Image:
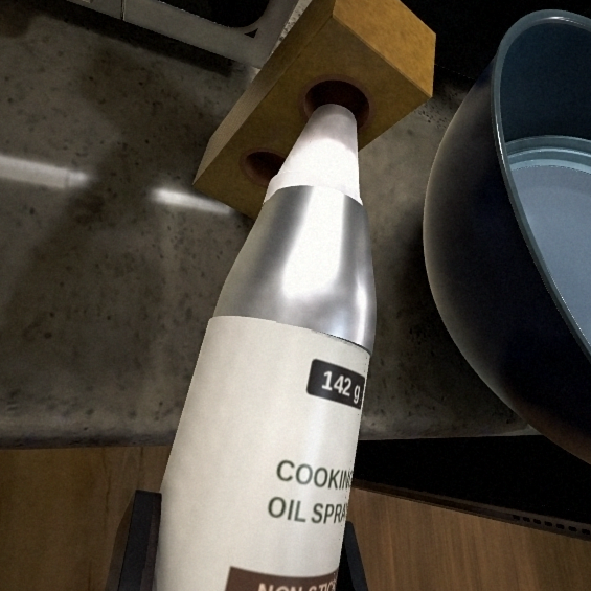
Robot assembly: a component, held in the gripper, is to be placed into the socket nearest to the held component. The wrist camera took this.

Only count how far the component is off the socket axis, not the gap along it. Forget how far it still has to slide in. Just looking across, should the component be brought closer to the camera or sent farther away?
farther away
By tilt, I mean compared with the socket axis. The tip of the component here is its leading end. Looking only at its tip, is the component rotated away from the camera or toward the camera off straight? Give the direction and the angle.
Toward the camera, 7°
